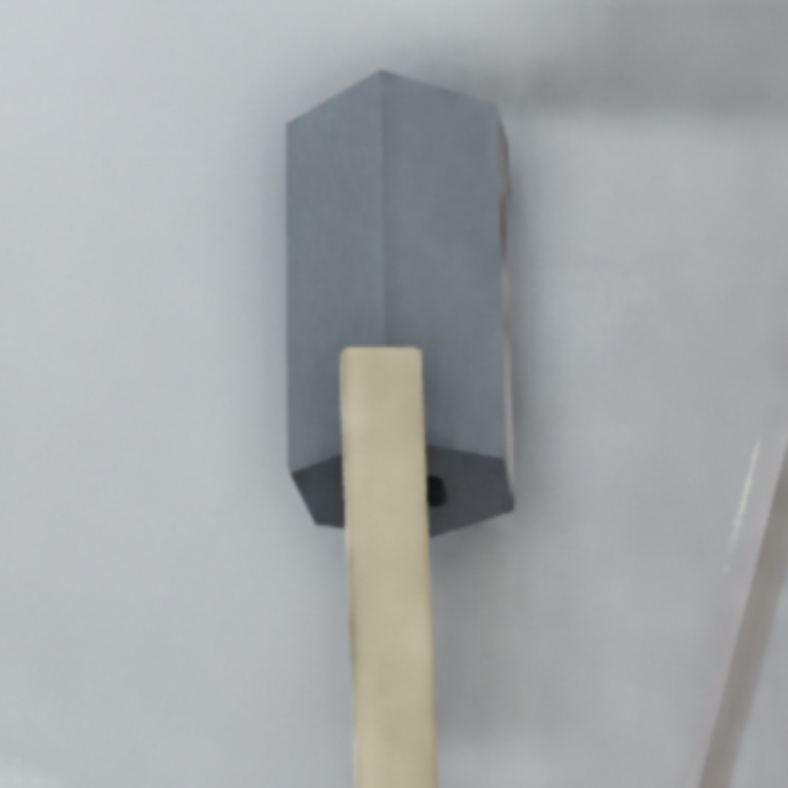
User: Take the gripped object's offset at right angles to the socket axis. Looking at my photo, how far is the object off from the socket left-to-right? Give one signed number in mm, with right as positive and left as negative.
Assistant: -1.4 mm
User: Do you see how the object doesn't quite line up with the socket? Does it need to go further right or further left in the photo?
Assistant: It needs to go further right.
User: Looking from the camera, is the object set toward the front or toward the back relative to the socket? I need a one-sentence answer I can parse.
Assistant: It is set toward the front.
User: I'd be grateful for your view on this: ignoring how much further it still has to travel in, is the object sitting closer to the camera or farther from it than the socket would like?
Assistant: closer
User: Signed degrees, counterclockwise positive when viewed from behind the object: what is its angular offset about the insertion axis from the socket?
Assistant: -13
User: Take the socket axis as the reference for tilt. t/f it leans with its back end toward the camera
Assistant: false
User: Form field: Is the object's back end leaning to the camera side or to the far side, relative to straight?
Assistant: The back end leans 9° to the far side.
